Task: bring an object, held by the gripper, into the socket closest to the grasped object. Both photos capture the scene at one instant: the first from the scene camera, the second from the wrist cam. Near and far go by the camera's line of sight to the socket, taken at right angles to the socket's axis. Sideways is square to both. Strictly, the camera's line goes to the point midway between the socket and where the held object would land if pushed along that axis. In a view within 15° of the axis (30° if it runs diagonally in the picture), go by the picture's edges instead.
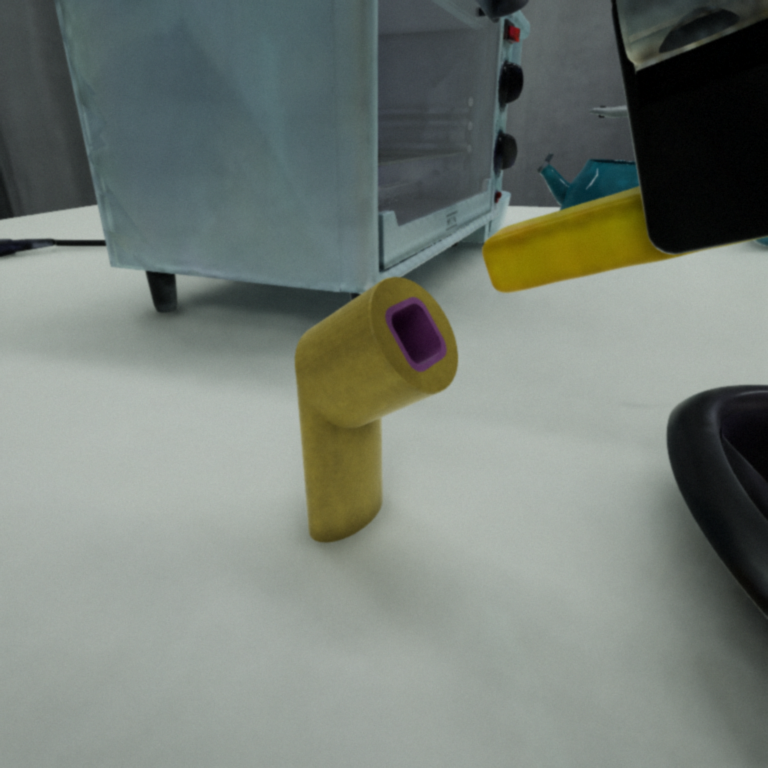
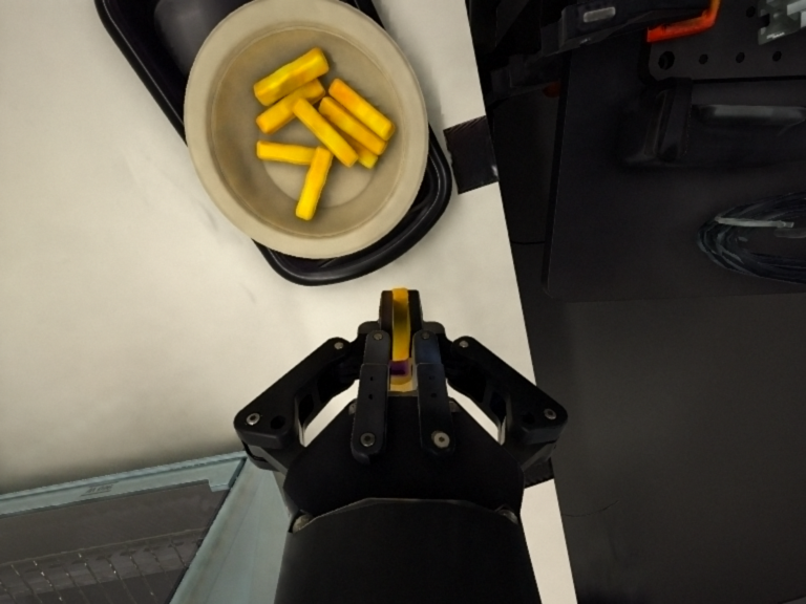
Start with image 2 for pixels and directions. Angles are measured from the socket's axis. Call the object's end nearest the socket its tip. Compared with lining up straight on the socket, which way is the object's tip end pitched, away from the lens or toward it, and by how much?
Toward the lens, 15°

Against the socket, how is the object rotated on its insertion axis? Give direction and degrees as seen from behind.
Anticlockwise 7°

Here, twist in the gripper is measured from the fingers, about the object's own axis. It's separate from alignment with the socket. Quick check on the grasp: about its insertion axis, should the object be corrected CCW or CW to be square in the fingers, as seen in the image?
CW

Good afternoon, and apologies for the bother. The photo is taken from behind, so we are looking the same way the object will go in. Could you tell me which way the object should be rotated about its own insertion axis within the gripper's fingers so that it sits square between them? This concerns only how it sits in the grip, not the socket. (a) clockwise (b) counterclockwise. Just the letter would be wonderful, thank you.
a

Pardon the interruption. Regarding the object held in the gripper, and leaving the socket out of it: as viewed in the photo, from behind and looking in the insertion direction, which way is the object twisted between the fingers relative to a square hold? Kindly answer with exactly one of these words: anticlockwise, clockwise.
anticlockwise

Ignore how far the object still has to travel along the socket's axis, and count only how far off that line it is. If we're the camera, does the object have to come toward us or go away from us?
away from us

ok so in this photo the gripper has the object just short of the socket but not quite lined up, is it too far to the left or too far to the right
too far to the right

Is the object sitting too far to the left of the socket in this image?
No

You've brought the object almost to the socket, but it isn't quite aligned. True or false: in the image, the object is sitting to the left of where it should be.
False
